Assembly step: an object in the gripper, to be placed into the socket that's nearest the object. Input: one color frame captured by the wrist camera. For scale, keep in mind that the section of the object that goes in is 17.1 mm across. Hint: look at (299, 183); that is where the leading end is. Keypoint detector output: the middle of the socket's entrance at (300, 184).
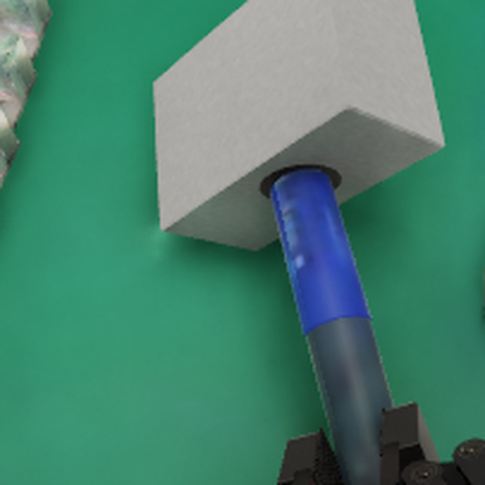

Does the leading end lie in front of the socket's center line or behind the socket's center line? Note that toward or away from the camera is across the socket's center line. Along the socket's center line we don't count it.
in front
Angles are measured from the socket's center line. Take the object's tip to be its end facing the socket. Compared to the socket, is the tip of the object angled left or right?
Left.
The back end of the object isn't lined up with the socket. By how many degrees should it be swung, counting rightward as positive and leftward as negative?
-7°
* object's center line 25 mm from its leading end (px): (321, 266)
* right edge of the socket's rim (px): (341, 178)
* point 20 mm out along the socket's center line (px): (309, 251)
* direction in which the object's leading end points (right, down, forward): [-0.25, -0.93, 0.27]
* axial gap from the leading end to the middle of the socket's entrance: 1.2 mm
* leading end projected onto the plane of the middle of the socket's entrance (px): (298, 179)
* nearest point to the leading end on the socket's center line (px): (301, 188)
